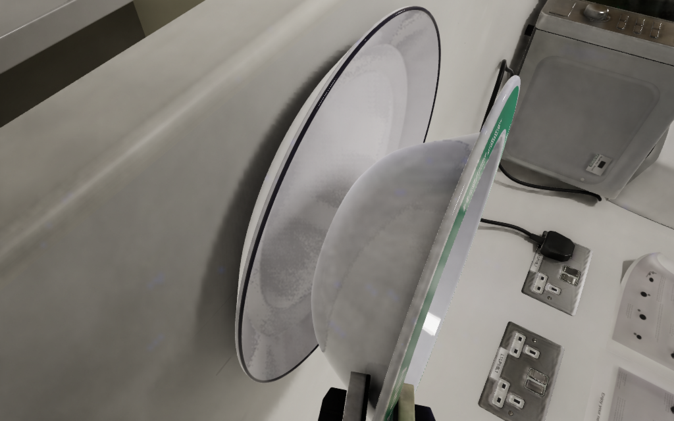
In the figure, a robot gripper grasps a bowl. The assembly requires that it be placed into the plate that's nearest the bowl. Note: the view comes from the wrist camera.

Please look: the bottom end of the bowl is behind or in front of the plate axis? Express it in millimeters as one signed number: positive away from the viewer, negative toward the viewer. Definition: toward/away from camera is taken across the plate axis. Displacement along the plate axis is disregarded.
-32
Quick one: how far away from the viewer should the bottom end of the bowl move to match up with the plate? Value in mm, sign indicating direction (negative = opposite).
32
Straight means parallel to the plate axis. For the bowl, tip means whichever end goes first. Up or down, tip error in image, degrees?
Down 4.4°
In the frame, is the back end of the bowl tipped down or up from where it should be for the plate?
up
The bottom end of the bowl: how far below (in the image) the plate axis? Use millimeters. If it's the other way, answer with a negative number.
18
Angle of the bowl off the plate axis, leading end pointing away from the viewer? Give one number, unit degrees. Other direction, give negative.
1.1
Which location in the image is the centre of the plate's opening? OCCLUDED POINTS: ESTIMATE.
[360, 207]
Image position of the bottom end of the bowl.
[351, 244]
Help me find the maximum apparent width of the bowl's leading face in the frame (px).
172
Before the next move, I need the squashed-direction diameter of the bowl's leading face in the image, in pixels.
49
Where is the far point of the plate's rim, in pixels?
[391, 227]
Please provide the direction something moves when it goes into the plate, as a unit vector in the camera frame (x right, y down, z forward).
[-0.86, -0.40, 0.31]
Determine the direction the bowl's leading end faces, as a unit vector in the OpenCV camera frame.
[-0.89, -0.32, 0.33]
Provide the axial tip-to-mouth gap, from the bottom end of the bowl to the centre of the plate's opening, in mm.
12
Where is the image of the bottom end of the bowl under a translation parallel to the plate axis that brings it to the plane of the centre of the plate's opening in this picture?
[327, 233]
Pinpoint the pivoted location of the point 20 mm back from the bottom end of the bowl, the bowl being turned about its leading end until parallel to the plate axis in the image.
[391, 264]
